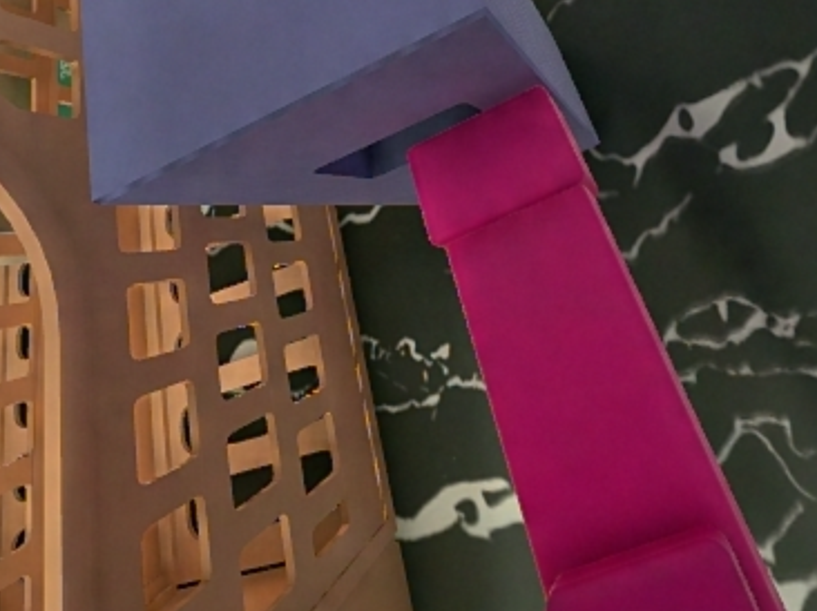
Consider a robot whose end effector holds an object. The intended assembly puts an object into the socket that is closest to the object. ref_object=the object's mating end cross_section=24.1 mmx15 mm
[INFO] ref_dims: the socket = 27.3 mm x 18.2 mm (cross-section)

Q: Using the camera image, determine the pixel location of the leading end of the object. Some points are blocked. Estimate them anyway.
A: (486,129)
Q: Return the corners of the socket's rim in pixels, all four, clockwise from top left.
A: (308,172), (464,100), (501,121), (372,178)
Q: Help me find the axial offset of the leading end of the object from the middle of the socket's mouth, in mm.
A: 2.1 mm
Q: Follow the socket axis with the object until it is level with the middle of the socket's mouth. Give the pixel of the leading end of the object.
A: (482,117)
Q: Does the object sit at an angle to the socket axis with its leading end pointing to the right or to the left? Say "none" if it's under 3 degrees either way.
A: none
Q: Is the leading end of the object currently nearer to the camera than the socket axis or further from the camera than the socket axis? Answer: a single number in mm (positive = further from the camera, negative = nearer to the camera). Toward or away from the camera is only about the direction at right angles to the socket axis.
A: -2.0
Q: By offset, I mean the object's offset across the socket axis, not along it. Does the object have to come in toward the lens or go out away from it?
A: out
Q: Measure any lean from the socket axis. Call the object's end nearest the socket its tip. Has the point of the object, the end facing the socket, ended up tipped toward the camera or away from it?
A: Away from it
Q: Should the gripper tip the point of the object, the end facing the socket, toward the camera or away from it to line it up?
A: Toward the camera
